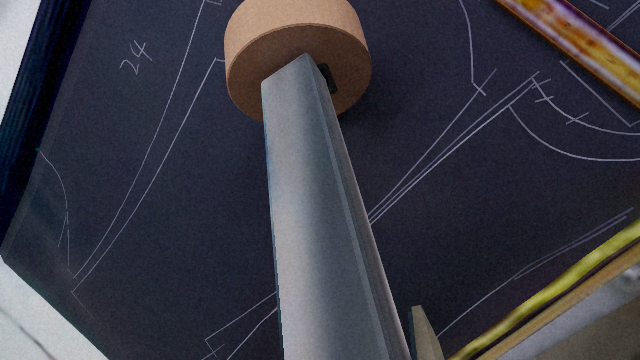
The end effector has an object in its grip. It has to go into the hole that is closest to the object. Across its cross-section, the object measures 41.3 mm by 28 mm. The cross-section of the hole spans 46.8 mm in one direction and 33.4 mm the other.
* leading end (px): (293, 80)
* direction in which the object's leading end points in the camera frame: [-0.18, -0.83, 0.53]
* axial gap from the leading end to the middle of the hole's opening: 12 mm
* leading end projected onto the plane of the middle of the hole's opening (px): (291, 67)
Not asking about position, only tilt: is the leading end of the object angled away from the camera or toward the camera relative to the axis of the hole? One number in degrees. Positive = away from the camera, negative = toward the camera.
14.6
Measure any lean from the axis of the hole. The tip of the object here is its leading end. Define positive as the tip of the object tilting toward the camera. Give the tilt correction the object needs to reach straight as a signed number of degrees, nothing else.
14.6
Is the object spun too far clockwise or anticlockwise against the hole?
anticlockwise
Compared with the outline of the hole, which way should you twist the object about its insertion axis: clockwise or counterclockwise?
Twist it clockwise.
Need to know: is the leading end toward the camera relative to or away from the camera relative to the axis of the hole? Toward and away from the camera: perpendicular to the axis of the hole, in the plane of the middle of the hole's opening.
toward
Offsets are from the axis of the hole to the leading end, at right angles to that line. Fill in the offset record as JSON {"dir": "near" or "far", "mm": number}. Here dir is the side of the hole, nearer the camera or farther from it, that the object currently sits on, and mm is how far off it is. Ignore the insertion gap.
{"dir": "near", "mm": 26}
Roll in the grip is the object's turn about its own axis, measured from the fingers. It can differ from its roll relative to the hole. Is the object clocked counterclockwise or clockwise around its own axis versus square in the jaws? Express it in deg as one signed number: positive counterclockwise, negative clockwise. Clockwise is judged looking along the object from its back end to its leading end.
-1.5
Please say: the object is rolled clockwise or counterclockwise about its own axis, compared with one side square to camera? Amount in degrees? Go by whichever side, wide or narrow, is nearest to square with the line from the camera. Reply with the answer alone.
24.6° counterclockwise
